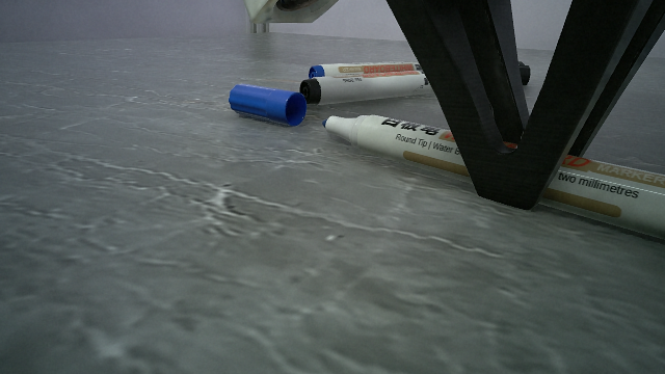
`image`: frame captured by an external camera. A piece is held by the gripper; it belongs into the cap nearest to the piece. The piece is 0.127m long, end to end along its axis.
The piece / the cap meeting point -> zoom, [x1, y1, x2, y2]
[230, 40, 400, 210]
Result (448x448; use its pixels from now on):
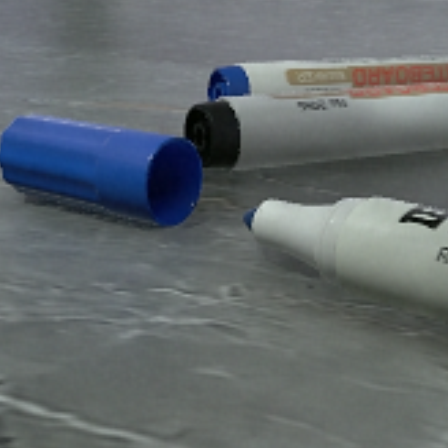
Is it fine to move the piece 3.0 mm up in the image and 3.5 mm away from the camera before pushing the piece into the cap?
Not yet. Tilt the piece's rear end 8.2 degrees away from the camera, pivoting on its leading end. Then make that move, and push it straight in.
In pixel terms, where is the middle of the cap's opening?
x=174, y=182
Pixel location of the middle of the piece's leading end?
x=244, y=217
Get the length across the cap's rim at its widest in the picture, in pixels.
80 px
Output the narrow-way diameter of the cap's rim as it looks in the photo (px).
50 px
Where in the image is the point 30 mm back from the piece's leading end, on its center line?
x=405, y=257
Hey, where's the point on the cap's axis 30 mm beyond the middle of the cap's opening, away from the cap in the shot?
x=333, y=213
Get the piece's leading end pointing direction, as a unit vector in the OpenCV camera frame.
[-0.71, -0.27, 0.65]
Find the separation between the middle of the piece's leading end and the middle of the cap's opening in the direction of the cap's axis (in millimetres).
17.3 mm
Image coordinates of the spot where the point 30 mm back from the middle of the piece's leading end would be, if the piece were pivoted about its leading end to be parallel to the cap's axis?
x=423, y=254
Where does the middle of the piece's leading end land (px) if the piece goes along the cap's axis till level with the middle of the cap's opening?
x=156, y=198
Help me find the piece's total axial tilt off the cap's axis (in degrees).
8.3 degrees
